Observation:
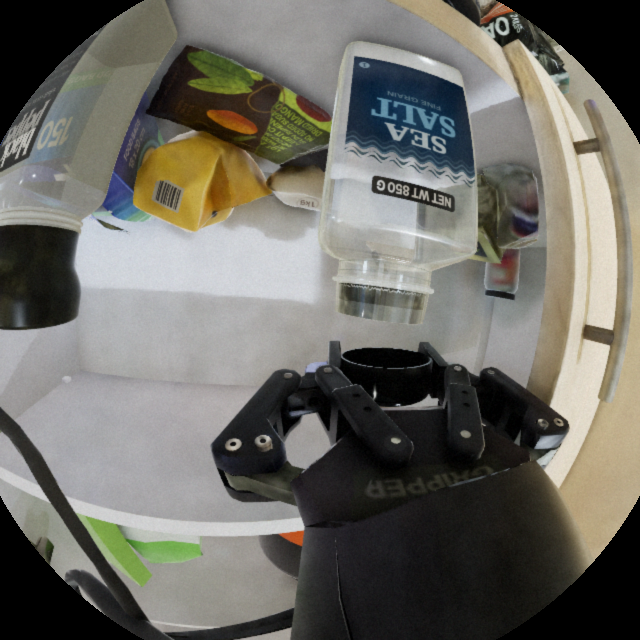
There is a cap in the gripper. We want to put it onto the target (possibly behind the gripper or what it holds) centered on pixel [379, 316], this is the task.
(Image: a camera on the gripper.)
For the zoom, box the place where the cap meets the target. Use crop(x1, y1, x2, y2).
crop(290, 270, 480, 460)
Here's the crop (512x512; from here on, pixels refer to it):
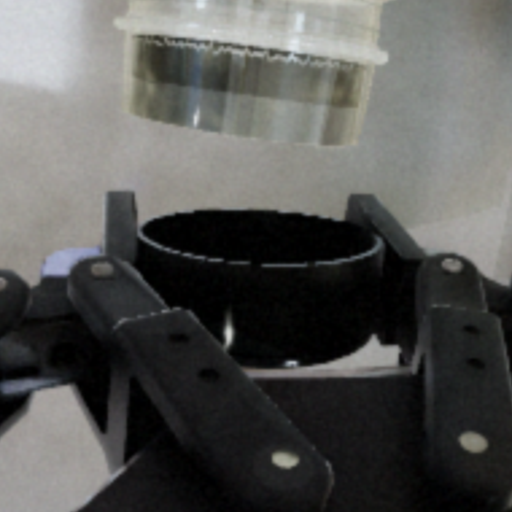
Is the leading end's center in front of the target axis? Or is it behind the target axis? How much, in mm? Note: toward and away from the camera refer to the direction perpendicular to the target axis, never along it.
Hard to tell from this view: probably between 11.0 mm in front and 14.0 mm behind. A closer look or another angle would help.
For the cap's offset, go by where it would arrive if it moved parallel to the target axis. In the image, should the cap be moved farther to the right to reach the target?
No
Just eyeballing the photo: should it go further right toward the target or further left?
It should go further left.
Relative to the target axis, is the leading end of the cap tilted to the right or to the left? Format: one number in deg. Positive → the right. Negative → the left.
-6
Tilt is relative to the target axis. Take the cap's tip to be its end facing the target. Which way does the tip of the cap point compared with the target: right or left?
Left
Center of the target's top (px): (240, 125)
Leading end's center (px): (259, 232)
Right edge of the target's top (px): (358, 142)
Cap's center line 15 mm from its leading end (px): (254, 298)
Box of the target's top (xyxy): [121, 107, 357, 147]
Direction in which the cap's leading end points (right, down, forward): [0.02, -1.00, -0.08]
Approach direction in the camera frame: [0.11, -0.98, -0.13]
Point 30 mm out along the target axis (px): (218, 266)
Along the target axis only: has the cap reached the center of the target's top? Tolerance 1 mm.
No
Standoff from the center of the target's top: 22.8 mm
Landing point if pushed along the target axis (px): (276, 127)
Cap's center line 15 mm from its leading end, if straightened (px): (247, 297)
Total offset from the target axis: 9.6 mm
